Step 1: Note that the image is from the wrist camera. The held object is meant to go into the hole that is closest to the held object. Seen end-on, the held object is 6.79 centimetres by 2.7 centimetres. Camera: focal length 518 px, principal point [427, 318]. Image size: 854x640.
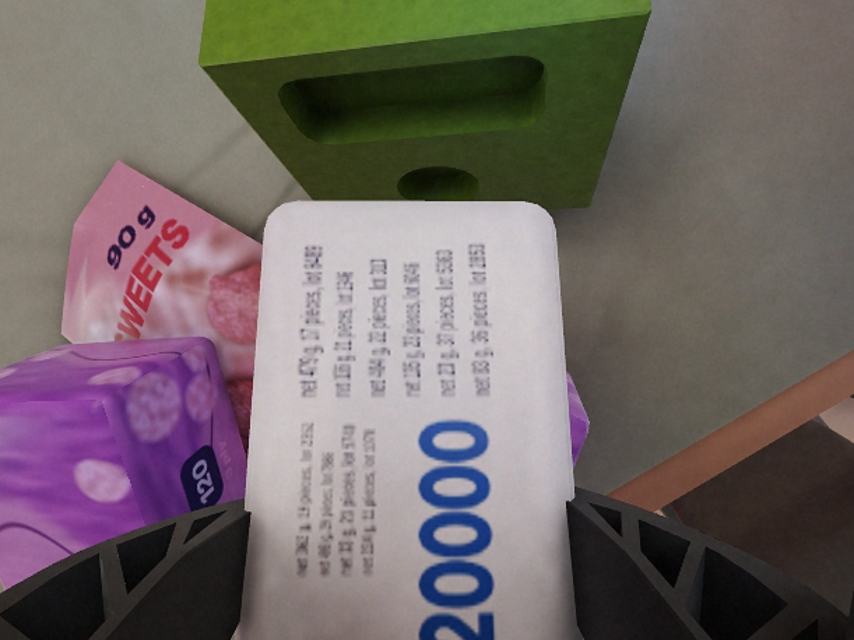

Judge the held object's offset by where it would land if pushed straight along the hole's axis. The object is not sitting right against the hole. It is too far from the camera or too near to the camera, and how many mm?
Too near to the camera, by 3.8 mm.

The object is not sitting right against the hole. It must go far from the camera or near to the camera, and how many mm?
Far from the camera, by 3.8 mm.

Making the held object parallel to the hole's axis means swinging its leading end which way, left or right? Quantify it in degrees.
Right, 0.9 degrees

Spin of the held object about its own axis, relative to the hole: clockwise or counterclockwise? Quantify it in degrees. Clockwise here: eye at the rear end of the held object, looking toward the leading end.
Clockwise, 10.7 degrees

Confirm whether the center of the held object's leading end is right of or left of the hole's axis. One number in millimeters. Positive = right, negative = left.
-0.1

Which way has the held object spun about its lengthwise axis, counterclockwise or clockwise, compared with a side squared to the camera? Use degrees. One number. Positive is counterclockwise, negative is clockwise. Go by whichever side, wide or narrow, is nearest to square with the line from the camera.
0.5

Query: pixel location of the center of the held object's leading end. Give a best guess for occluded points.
[411, 214]

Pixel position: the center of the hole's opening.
[413, 105]

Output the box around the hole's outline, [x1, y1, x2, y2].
[281, 56, 547, 144]

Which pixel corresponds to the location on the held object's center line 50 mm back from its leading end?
[411, 420]

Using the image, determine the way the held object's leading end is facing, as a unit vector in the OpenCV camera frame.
[-0.01, -0.97, 0.23]

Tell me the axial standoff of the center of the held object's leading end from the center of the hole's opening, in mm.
33.5 mm
